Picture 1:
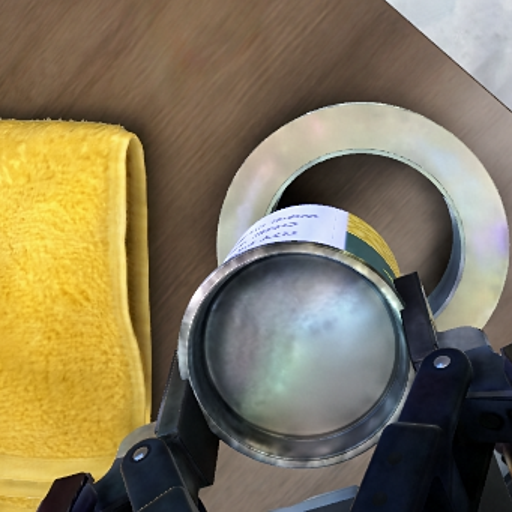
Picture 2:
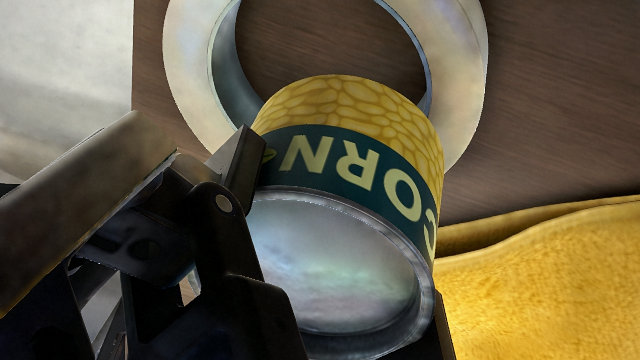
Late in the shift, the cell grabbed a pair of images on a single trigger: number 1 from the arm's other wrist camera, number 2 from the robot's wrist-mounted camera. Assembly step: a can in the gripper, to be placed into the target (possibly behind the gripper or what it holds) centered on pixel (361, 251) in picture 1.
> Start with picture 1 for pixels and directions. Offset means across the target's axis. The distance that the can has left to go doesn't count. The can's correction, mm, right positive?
16.5 mm

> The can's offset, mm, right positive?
-16.5 mm

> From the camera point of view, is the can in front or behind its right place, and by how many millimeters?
Behind, 10.4 mm

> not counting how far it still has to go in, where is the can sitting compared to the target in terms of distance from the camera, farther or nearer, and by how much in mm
farther, 10.4 mm

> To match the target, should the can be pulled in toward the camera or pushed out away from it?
Pulled in
